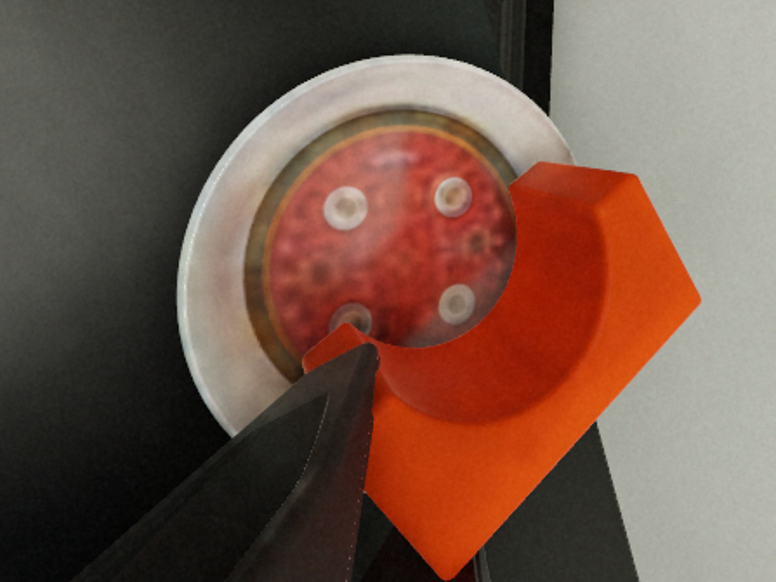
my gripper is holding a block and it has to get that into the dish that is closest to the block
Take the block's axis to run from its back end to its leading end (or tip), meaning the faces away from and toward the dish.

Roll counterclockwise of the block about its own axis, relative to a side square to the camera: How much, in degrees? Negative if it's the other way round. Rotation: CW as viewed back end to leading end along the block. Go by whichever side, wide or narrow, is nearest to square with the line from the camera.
-16

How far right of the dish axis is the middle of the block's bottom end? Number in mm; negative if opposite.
+9

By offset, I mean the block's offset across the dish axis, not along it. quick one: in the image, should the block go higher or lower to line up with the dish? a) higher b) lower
a
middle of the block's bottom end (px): [467, 303]
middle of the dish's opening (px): [422, 274]
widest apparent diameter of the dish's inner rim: 434 px
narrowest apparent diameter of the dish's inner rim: 379 px
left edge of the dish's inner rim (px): [187, 305]
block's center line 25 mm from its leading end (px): [534, 353]
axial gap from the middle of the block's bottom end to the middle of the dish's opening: 3 mm
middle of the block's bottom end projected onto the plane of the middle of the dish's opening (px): [461, 298]
